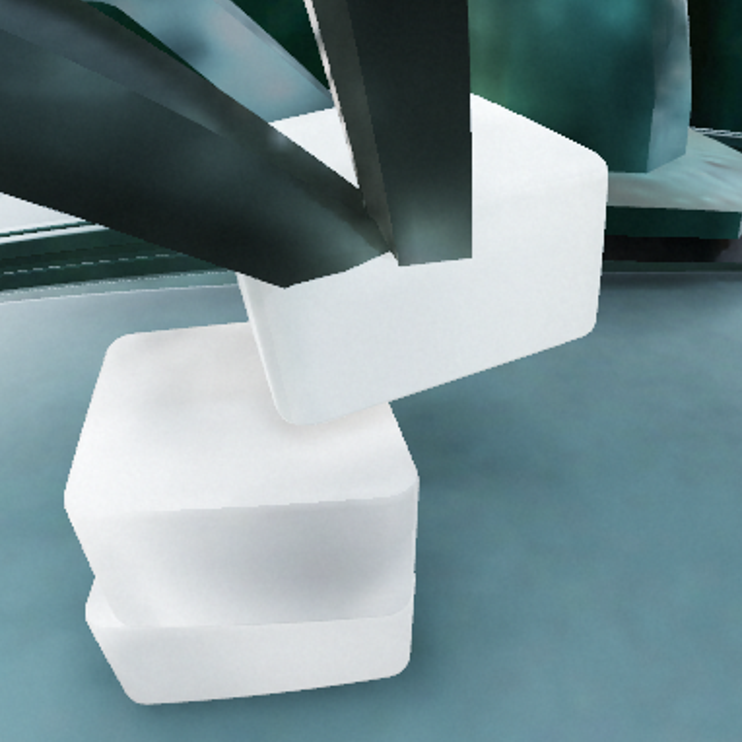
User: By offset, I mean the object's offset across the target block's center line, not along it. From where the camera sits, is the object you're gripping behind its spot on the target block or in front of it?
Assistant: Behind
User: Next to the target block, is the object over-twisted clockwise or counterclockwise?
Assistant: counterclockwise
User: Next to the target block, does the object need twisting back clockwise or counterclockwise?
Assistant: clockwise
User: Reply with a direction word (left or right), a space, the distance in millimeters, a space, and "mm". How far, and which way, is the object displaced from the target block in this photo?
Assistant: right 22.1 mm
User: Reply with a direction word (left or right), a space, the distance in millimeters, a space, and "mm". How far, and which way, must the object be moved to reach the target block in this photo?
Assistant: left 22.1 mm
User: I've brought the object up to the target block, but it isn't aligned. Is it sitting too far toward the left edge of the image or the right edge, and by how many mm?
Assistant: The right edge, 22.1 mm
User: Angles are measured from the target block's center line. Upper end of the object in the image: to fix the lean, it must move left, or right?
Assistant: right
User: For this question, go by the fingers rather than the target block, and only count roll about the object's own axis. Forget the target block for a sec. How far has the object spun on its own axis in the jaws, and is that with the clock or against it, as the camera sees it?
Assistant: 16 degrees against the clock
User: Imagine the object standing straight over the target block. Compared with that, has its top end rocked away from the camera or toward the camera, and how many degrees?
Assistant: Toward the camera, 6 degrees.
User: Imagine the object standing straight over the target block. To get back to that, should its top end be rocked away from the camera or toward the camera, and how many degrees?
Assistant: Away from the camera, 6 degrees.
